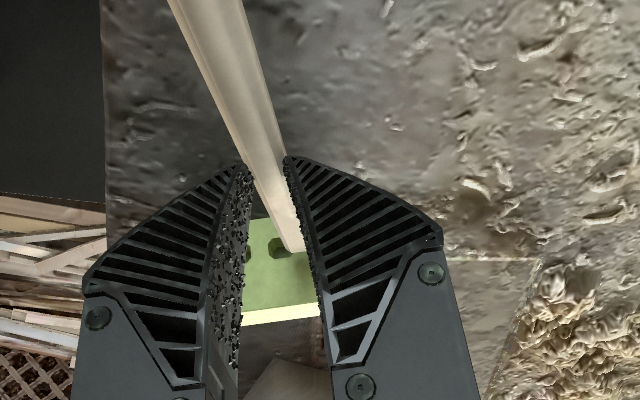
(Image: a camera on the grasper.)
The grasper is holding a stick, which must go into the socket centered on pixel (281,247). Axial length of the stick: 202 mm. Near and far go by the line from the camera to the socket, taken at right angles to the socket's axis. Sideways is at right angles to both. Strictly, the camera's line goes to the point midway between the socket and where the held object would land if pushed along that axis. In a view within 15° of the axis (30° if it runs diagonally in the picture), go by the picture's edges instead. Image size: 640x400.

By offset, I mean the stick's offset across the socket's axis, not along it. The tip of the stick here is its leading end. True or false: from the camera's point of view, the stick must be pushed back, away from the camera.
True
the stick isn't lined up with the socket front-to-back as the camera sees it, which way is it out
forward, toward the camera
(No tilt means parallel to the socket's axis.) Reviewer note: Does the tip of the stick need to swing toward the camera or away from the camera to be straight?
The tip needs to swing 5° toward the camera.
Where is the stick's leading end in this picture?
(297,242)
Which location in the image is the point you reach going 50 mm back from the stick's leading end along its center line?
(285,210)
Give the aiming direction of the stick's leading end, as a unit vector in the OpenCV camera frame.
[0.05, 0.28, 0.96]
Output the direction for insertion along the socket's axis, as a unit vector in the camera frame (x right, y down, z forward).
[0.08, 0.35, 0.93]
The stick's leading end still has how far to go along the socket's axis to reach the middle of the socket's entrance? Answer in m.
0.0131 m
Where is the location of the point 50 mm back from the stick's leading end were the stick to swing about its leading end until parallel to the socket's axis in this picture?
(280,199)
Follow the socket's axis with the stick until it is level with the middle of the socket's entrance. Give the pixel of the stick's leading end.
(301,250)
